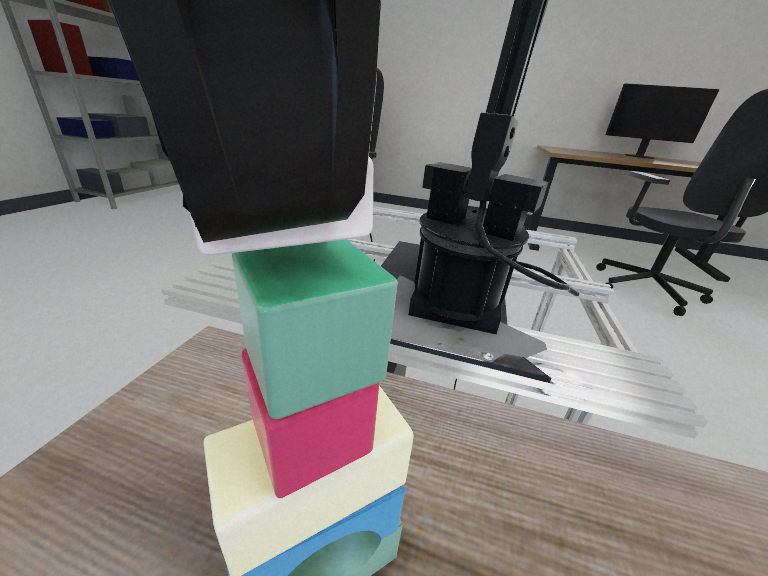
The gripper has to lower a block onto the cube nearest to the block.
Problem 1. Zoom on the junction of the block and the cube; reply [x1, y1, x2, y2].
[80, 30, 500, 450]
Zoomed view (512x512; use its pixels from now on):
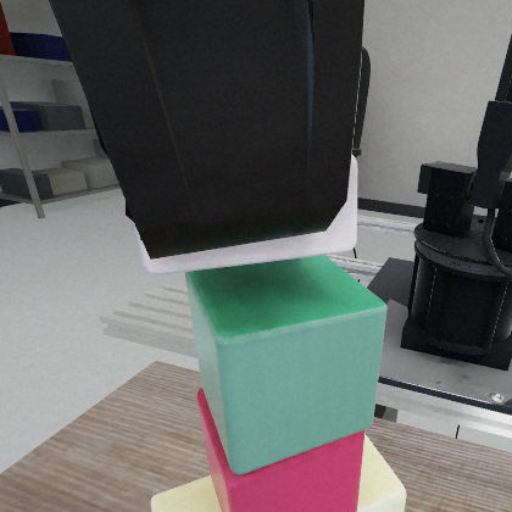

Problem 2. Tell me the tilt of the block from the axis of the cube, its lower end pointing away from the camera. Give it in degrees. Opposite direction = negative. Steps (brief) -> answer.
If it were straight, the block would be seen about 71° from end-on
It's seen about 77° from end-on
Its top leans 77 - 71 = 6° farther from the camera, so its lower end points closer to the camera
Answer: -6

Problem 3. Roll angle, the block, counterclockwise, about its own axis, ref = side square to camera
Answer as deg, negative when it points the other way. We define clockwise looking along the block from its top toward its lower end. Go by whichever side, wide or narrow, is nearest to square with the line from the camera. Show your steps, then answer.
Across its lower end, its midline runs from (141, 252) to (323, 235)
Square to the camera, that would run from (142, 248) to (328, 238)
So it's rolled about 12° counterclockwise
Answer: 12

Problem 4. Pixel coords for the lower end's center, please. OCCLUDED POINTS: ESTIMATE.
(241, 243)

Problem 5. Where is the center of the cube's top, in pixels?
(282, 284)

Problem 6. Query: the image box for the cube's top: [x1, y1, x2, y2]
[182, 249, 392, 341]

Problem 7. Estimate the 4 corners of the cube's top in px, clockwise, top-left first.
(182, 265), (322, 249), (392, 304), (215, 341)

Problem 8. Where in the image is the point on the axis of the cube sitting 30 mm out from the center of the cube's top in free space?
(276, 101)

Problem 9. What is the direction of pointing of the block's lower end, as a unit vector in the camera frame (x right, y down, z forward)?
[-0.02, 0.92, 0.39]
